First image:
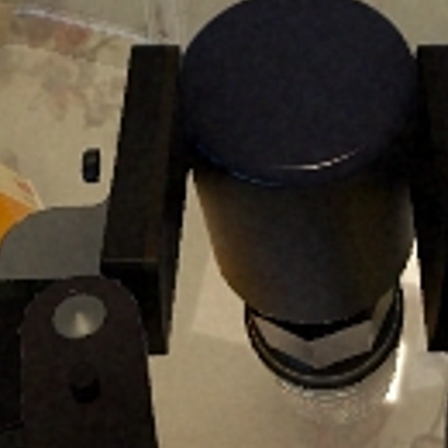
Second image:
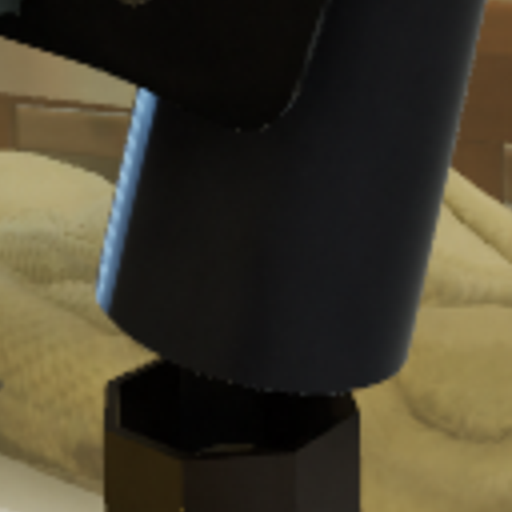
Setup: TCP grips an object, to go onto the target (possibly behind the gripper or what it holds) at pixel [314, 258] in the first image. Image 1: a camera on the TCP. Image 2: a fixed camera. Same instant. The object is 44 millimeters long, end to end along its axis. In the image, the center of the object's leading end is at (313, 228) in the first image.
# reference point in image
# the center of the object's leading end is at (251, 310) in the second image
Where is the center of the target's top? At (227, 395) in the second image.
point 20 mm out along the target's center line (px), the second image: (224, 213)
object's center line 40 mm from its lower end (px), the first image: (296, 90)
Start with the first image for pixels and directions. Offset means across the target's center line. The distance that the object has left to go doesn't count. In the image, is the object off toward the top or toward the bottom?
Top
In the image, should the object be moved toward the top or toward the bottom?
Bottom
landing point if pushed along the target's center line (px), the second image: (253, 399)
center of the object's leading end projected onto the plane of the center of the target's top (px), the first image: (316, 242)
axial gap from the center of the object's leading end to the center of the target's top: 10 mm
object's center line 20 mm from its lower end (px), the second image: (290, 133)
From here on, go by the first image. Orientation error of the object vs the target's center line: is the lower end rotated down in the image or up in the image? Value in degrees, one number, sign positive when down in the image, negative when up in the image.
13.3
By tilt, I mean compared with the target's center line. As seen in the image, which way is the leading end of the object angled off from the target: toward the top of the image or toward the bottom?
bottom
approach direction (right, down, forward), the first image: [0.01, 0.41, 0.91]
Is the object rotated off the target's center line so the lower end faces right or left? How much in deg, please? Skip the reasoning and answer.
right, 0.8°
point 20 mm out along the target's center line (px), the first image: (308, 229)
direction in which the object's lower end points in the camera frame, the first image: [0.03, 0.61, 0.79]
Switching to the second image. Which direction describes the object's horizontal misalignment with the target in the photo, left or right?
Right
